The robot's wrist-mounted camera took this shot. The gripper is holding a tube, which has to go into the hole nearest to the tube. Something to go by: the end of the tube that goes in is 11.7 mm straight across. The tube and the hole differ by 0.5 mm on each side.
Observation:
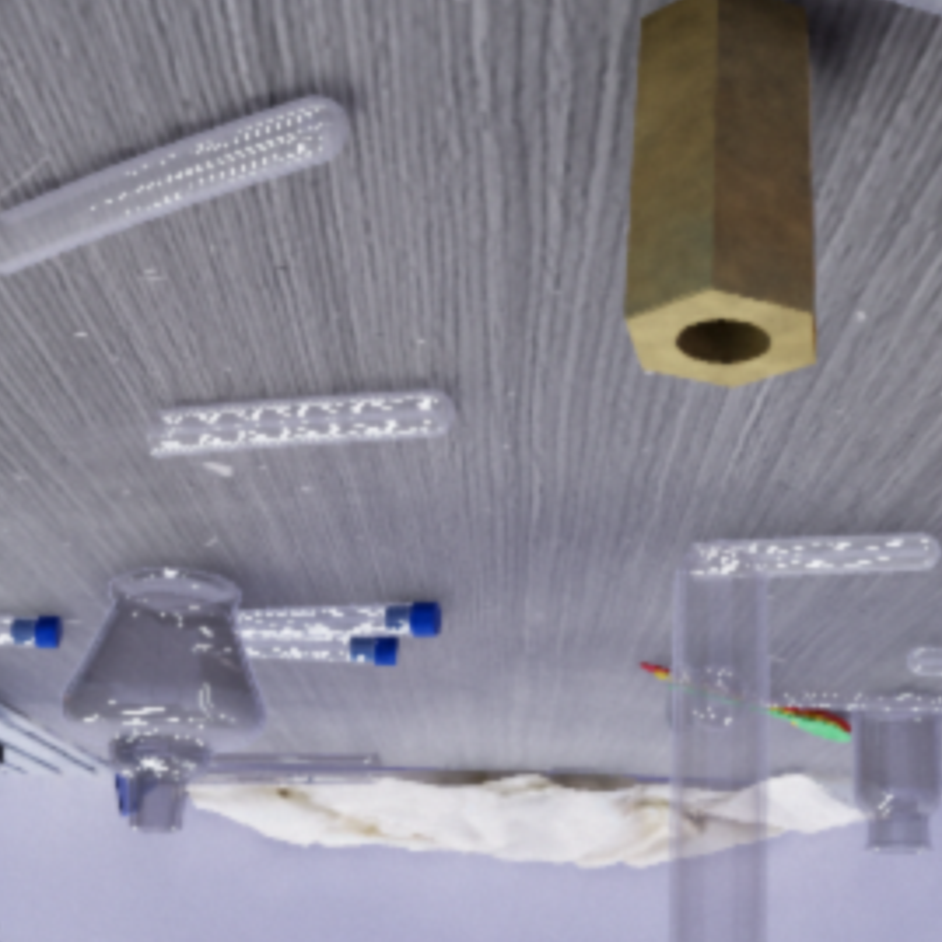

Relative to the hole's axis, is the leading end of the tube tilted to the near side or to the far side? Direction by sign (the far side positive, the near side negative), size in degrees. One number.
+3
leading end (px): (722, 543)
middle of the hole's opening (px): (723, 342)
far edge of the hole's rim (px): (723, 363)
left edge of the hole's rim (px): (675, 341)
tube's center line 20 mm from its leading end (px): (720, 694)
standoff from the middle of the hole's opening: 29.0 mm
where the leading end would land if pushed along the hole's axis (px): (724, 343)
